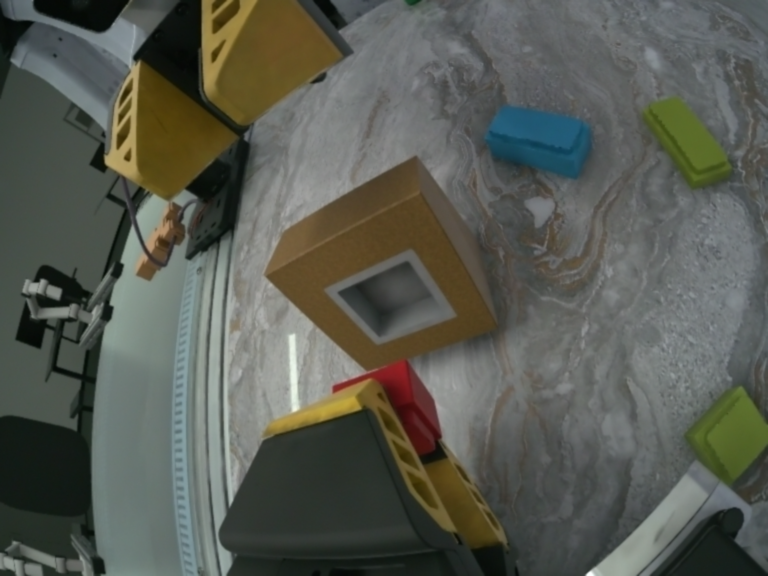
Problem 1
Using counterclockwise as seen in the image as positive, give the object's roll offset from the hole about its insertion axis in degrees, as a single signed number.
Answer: -6
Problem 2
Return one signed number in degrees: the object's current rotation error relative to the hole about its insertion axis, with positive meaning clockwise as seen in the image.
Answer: 6
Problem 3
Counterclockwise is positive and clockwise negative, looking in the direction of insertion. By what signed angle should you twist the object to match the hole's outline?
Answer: +6°
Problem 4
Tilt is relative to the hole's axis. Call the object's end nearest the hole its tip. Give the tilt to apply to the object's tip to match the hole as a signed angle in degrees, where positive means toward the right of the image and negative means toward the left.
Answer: +7°
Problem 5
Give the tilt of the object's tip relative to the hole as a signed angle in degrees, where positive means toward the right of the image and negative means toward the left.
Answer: -7°
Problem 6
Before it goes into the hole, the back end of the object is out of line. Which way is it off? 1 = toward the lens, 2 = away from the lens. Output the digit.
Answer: 1
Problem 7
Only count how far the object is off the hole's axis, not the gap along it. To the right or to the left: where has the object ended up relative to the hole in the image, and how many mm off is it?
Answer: To the left, 1 mm
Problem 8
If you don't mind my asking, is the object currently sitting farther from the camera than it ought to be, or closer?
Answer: farther
